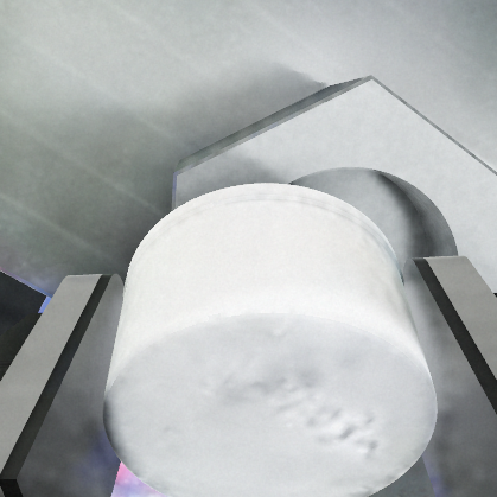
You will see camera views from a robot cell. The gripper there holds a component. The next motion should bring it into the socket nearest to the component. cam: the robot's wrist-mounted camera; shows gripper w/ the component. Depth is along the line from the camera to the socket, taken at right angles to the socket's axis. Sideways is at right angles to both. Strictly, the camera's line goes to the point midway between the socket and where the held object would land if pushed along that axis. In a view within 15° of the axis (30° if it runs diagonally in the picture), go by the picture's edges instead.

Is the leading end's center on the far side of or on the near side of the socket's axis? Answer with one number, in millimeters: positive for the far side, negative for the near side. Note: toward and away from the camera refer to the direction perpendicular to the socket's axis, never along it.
-10.1

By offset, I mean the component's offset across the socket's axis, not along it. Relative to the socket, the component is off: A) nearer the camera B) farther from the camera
A

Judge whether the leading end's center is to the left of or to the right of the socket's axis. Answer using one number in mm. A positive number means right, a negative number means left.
-12.4

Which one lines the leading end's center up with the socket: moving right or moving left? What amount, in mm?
12.4 mm right

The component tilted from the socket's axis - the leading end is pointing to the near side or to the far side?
Near side

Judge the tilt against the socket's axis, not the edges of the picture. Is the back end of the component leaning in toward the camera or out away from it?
away

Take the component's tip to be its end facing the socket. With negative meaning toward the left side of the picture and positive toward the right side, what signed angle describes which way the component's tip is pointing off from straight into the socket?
+14°

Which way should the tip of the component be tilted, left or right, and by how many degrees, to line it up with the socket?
Left, 14 degrees

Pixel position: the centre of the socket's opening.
(341, 287)

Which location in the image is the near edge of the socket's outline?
(283, 185)

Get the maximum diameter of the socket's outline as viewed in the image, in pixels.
241

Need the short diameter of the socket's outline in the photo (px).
221

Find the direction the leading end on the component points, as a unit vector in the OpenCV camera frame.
[0.04, -0.62, 0.78]

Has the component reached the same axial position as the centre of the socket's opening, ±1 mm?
No

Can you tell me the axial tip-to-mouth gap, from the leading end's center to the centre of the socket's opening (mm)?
14.4

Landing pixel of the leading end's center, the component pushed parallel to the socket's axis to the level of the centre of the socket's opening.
(252, 276)
